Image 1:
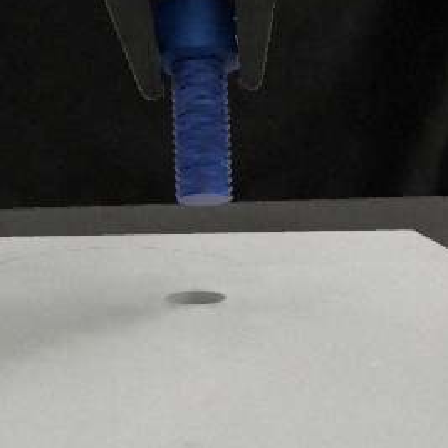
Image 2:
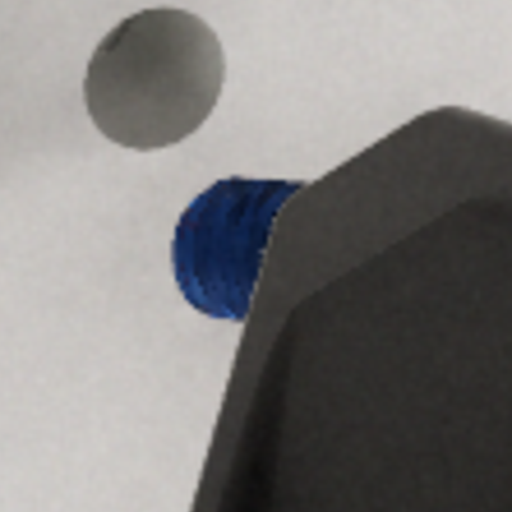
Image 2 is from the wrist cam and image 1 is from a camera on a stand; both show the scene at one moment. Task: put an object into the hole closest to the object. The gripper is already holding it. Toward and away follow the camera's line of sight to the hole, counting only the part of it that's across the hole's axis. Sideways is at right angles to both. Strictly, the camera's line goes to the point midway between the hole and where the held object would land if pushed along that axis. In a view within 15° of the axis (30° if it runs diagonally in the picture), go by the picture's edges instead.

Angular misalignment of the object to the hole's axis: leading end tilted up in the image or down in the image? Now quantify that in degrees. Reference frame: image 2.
21° down
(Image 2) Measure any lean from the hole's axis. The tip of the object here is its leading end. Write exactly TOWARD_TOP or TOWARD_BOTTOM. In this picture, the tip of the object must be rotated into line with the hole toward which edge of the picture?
TOWARD_TOP
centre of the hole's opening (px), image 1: (195,296)
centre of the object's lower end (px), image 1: (204,200)
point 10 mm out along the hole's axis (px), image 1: (195,231)
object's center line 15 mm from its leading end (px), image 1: (200,98)
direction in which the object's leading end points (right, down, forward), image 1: [0.05, 0.99, -0.12]
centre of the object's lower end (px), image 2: (228,247)
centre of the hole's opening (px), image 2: (156,79)
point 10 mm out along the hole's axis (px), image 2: (224,138)
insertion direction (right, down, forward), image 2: [-0.46, -0.36, 0.81]
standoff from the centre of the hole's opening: 0.0152 m
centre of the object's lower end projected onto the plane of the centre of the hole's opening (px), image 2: (125,151)
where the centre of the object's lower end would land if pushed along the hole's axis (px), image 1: (204,304)
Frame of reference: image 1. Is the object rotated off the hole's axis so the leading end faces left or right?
right
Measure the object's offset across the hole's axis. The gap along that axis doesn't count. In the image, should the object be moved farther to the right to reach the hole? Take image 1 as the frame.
No
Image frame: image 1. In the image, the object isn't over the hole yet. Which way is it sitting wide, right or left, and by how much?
Right, 1.3 mm
